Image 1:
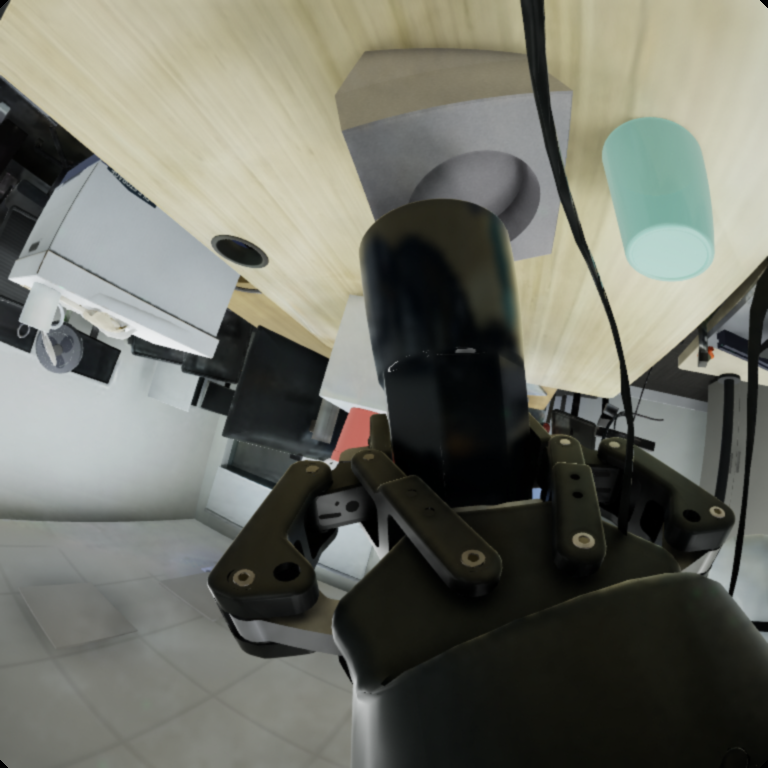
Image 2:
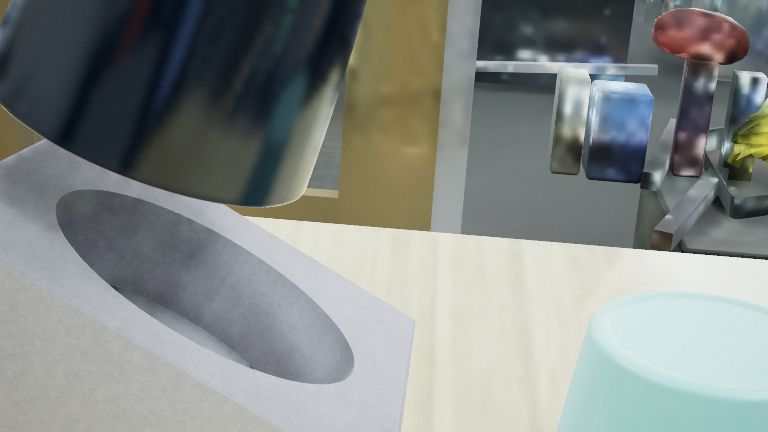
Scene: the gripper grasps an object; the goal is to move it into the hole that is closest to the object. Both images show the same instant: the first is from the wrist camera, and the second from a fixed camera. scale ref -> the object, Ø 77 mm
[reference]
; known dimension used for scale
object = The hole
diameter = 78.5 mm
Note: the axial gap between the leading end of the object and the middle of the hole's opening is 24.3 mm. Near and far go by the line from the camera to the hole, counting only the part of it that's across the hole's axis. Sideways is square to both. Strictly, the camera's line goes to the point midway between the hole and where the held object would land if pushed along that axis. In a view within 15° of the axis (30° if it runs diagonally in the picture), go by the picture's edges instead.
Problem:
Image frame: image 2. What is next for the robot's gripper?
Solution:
Tilt the object's back end 8° right and 4° to the far side, pivoting on its leading end. Move the object 30.0 mm right and 2.3 mm to the near side. Then push it straight in.
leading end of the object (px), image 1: (434,251)
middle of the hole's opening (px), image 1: (476,209)
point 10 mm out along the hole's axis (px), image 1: (481,221)
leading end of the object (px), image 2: (148,127)
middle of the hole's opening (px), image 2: (209,282)
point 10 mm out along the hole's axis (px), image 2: (231,246)
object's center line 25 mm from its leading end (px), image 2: (187,27)
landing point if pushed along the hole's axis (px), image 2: (98,215)
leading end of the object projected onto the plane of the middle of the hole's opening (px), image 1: (424,221)
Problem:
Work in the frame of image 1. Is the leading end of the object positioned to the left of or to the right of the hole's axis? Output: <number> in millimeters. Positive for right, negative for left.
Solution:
-29.4
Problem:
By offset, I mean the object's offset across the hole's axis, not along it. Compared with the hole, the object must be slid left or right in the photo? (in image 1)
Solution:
Right
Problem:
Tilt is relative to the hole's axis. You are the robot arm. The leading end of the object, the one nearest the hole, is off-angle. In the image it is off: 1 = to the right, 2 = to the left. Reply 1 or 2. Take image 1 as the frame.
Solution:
1
